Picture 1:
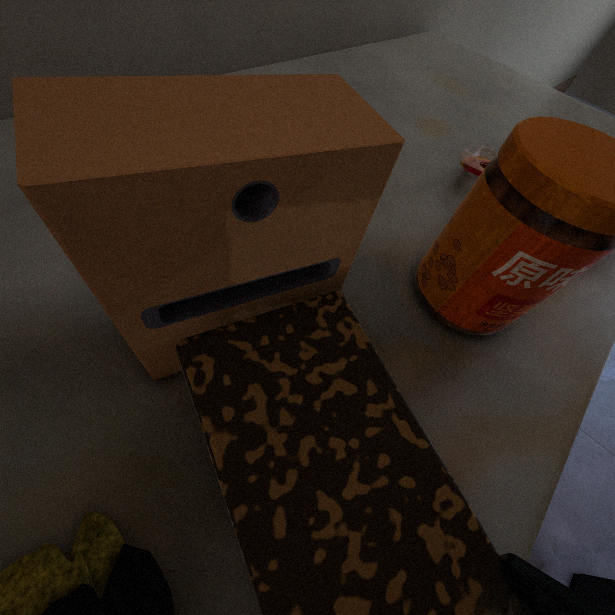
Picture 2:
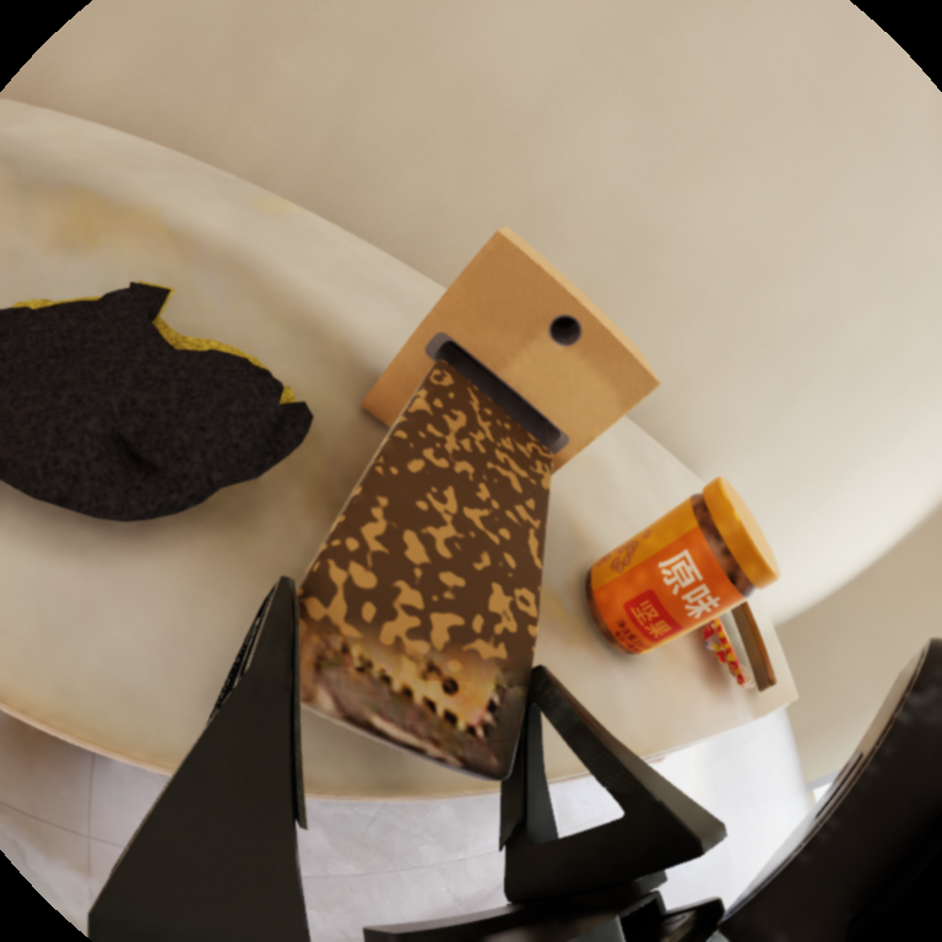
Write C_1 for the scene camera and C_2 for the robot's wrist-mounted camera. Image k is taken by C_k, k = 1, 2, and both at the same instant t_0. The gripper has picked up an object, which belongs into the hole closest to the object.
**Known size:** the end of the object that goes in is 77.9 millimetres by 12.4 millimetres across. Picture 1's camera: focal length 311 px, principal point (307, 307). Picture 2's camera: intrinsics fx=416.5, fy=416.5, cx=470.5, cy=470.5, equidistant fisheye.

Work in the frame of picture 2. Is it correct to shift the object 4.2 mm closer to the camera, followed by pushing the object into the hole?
No. Tilt the object's tail end 4° closer to the camera, pivoting on its leading end. Twist it 2° counterclockwise, as seen from its tail end. Then make that move, and guide it straight in.
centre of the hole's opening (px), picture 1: (252, 290)
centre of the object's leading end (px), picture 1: (265, 315)
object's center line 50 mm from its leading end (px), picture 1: (314, 423)
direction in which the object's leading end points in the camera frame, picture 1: [-0.44, -0.82, 0.36]
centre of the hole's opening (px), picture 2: (499, 395)
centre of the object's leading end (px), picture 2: (494, 412)
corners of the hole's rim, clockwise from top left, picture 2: (448, 337), (563, 434), (545, 449), (432, 357)
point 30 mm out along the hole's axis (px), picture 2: (492, 423)
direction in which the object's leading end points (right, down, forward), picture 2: [0.20, -0.63, 0.75]
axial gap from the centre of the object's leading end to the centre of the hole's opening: 11.9 mm
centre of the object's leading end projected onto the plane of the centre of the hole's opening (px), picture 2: (497, 402)
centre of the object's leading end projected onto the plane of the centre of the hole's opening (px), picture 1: (255, 295)
